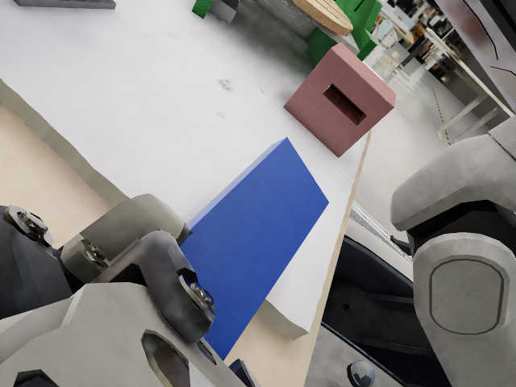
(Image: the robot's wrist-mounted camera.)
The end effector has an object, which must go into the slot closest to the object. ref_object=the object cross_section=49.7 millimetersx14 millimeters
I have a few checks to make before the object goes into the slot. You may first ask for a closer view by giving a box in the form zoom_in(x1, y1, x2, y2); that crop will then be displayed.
zoom_in(130, 30, 450, 350)
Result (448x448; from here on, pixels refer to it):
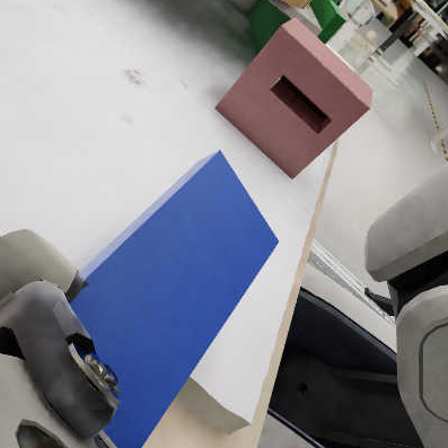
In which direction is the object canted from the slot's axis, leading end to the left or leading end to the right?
Right
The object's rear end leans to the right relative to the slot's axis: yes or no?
No
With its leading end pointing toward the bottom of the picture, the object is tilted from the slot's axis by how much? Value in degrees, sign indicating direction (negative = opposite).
-9
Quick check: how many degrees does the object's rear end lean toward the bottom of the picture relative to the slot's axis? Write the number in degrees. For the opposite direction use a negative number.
9
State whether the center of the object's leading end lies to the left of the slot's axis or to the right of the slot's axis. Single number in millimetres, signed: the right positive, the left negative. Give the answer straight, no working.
0
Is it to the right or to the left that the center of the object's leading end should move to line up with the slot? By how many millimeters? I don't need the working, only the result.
0 mm
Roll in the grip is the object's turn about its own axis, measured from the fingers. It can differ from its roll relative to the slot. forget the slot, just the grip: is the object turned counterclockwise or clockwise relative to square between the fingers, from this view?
clockwise
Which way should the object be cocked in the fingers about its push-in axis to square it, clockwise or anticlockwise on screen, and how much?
anticlockwise, 9°
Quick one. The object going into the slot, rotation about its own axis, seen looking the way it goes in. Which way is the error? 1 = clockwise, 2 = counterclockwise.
1
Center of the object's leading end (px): [239, 201]
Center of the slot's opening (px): [300, 104]
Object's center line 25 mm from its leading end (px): [212, 233]
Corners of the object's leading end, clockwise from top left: [198, 160], [220, 149], [280, 241], [256, 247]
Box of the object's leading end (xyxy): [198, 149, 280, 247]
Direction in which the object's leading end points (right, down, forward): [0.53, -0.57, 0.63]
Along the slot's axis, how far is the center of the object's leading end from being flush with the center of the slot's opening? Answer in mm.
Hard to tell at this size: probably 145 to 183 mm. A closer look would settle it.
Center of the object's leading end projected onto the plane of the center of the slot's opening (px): [300, 104]
